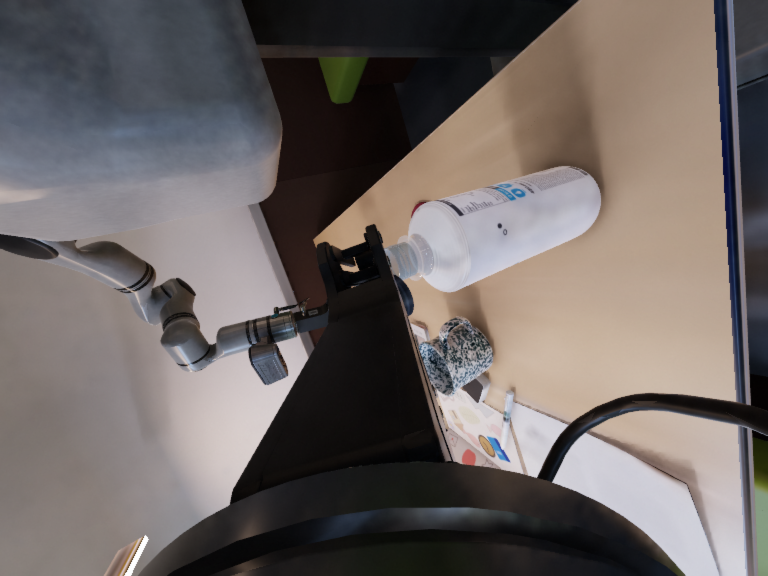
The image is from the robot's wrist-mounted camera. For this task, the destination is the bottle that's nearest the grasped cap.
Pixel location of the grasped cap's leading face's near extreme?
[410, 291]
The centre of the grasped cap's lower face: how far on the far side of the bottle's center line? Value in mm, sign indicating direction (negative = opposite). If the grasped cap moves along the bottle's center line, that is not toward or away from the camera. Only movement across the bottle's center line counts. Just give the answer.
-4.8
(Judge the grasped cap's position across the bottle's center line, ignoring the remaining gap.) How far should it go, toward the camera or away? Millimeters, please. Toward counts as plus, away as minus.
-4.8 mm
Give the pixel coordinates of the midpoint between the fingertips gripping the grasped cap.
[384, 298]
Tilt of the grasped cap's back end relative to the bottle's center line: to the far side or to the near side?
Near side
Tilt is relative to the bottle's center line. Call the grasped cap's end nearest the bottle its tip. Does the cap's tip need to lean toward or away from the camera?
It needs to lean toward the camera.
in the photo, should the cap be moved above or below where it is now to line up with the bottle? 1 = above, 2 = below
1
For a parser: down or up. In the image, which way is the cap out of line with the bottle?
down
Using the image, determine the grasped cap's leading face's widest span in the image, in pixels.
47 px
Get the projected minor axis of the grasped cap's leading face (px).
24 px
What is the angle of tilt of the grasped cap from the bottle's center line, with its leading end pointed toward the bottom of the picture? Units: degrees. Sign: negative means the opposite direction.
-5
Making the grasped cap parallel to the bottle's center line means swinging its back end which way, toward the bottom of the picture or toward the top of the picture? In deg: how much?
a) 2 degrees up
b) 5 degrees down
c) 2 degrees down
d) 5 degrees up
d
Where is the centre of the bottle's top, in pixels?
[389, 265]
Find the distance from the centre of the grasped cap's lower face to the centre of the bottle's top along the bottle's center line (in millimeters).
4.4 mm
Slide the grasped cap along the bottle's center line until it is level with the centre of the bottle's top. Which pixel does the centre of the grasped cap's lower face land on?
[403, 292]
